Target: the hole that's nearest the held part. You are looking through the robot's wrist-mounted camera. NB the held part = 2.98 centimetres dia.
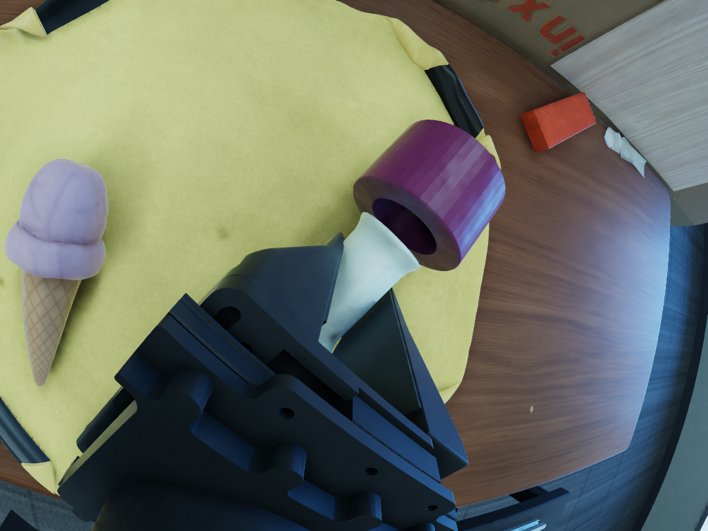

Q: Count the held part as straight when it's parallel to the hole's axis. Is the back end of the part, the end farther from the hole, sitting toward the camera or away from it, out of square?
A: Away from it

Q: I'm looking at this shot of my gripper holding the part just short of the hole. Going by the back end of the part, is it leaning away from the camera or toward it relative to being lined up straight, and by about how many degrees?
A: Away from the camera, 14.2°

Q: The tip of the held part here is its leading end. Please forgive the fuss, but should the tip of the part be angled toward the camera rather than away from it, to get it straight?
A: No

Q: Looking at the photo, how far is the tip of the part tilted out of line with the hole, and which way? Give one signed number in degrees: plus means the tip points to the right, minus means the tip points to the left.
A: 4.7°
